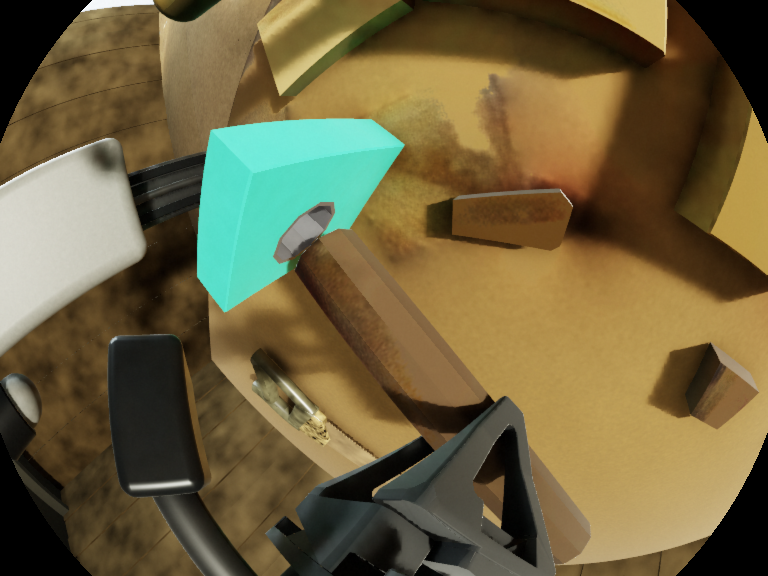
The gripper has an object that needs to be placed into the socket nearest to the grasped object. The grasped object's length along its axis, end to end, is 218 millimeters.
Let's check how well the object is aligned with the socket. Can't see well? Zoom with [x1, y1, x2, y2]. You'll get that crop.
[190, 180, 520, 510]
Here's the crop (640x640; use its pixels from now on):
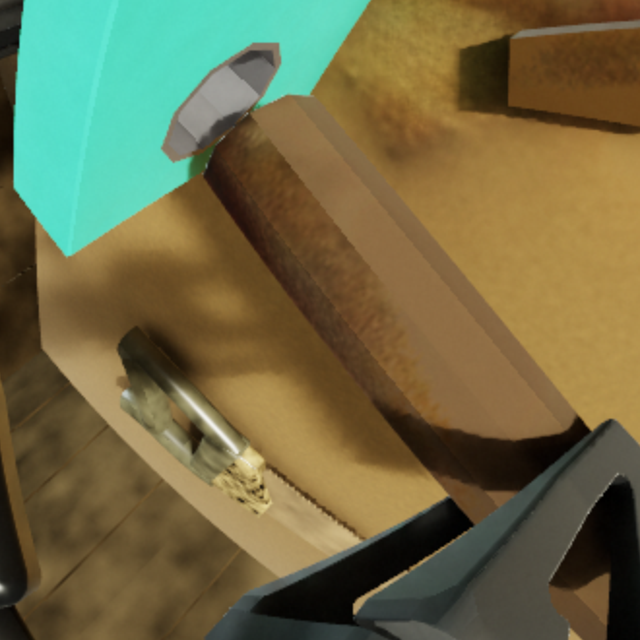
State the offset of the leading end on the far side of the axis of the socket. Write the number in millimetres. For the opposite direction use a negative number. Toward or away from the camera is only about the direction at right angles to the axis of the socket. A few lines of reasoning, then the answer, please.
Leading end at [261, 142], socket at [224, 103]
Gap along the axis ≈ 14.3 mm
Pushed straight in, it lands at [225, 105]
Its miss has a component of 2.3 px farther from the camera
Scale that way ≈ 1.36 px/mm
Offset = 2.3 / 1.36 = 1.7 mm
So: 1.7
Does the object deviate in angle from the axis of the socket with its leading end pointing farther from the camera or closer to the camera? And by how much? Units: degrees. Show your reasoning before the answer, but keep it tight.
If it were straight, the object would be seen about 75° from end-on
It's seen about 65° from end-on
Its rear end leans 75 - 65 = 10° closer to the camera, so its leading end points farther from the camera
So: farther, 10°
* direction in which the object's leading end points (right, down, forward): [-0.62, -0.76, 0.21]
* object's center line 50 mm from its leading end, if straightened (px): [402, 280]
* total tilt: 12°
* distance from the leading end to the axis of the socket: 1.7 mm
